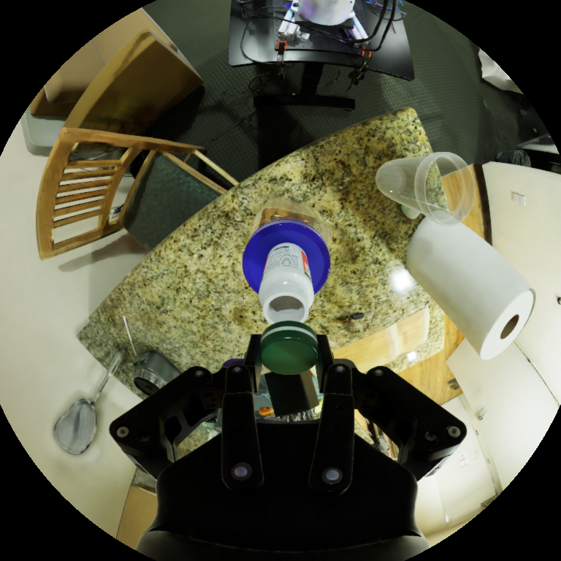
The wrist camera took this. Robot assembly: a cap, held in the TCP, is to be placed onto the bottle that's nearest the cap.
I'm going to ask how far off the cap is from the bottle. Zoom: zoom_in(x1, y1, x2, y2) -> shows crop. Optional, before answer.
zoom_in(230, 260, 350, 380)
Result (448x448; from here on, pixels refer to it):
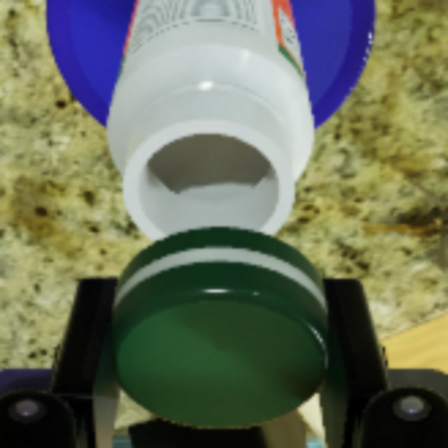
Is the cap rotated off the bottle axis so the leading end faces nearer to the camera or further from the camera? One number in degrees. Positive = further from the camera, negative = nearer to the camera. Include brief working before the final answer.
Leading end at (220, 305)
10 mm back along its center line: (219, 347)
If it were straight, that would be at (220, 346)
The difference has a component of 1.0 px further from the camera
At about 3.83 px/mm, that's 1.0 / 3.83 = 0.3 mm
Its rear end leans asin(0.3 / 10) = 2° that way, so its leading end points nearer to the camera
Final answer: -2
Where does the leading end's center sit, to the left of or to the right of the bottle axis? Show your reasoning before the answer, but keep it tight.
Leading end at (220, 305), bottle at (208, 192)
Gap along the axis ≈ 35.6 mm
Pushed straight on, it lands at (221, 189)
Its miss has a component of 12.5 px to the right
Scale that way ≈ 4.6 px/mm
Offset = 12.5 / 4.6 = 2.7 mm
Final answer: right
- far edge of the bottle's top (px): (208, 258)
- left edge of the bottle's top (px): (121, 191)
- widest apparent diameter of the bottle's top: 173 px
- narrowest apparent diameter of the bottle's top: 137 px
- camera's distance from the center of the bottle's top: 17.3 cm
